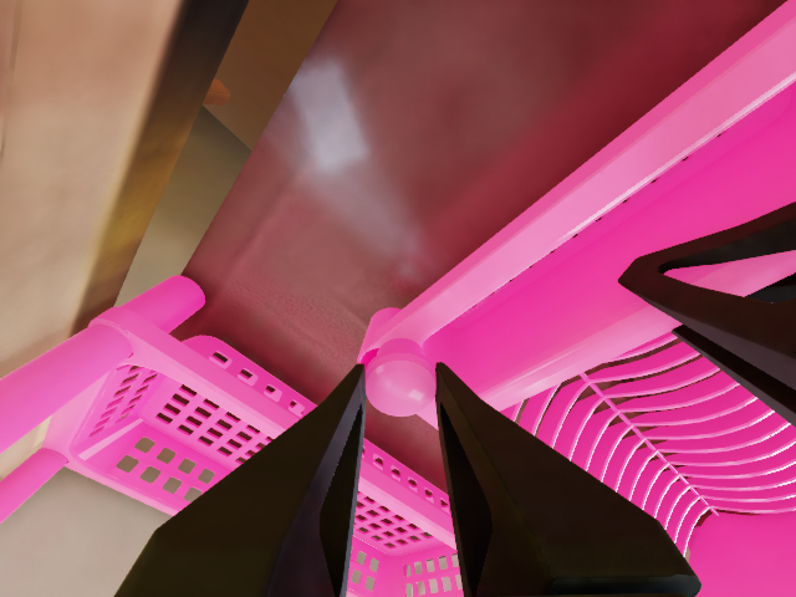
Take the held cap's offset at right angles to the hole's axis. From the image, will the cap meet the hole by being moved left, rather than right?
Yes
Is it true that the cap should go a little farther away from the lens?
Yes
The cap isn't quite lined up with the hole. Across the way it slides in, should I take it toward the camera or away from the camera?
away
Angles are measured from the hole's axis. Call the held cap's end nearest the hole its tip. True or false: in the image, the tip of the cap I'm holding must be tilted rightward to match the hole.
True
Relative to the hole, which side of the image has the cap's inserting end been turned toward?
Left
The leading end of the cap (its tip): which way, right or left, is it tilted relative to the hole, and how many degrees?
Left, 5°
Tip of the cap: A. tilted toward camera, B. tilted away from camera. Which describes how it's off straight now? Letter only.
B
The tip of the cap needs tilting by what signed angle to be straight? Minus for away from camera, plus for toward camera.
+9°
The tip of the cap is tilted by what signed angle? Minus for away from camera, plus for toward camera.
-9°
